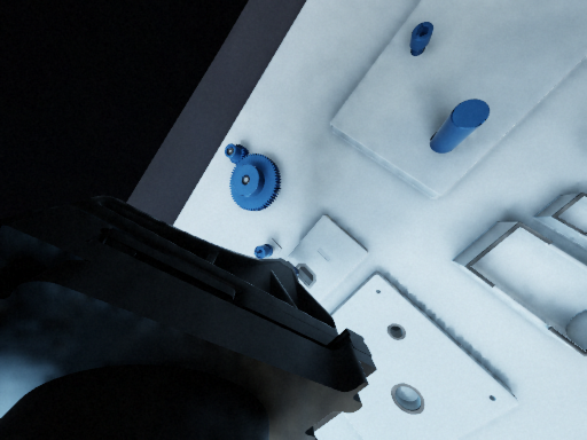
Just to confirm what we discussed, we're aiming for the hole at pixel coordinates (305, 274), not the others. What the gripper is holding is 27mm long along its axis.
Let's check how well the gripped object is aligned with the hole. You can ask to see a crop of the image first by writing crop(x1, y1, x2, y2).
crop(250, 210, 370, 330)
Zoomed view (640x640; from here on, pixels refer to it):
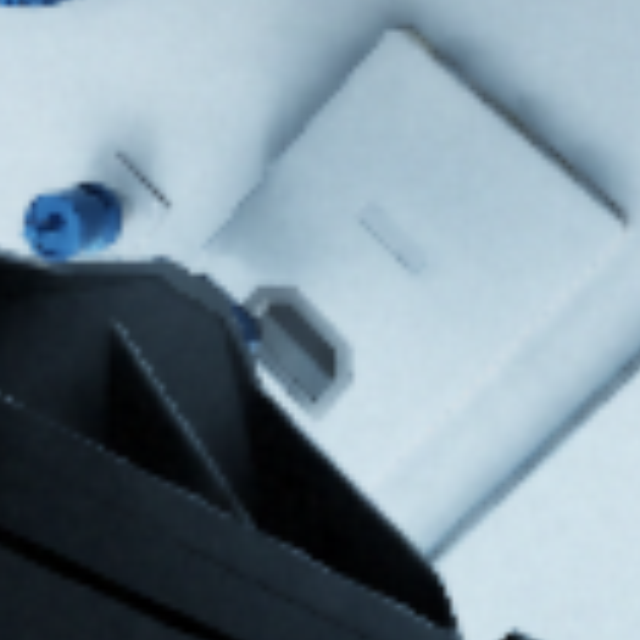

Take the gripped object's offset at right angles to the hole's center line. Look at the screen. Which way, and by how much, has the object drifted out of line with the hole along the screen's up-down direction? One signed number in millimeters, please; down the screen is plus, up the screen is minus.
-7.5 mm

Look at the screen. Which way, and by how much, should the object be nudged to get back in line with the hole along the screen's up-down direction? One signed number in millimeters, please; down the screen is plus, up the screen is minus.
+7.5 mm

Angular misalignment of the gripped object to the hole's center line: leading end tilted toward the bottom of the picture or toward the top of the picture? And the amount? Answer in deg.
Can't tell exactly from this view: probably between 28° up and 9° down. I'd look again from closer, or from another side.

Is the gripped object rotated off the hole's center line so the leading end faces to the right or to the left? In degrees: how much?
Hard to tell from this view: somewhere between 19° left and 18° right. A closer look or another angle would help.
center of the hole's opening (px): [295, 344]
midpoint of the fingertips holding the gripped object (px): [160, 312]
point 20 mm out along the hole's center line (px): [253, 377]
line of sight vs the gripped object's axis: 27°
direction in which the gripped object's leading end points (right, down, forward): [0.42, 0.07, 0.91]
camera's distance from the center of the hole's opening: 17.9 cm

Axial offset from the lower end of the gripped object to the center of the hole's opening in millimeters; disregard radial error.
Unclear from this far: about 6 to 25 mm. A closer look would settle it.
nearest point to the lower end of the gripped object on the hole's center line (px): [270, 364]
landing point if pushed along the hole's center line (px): [246, 297]
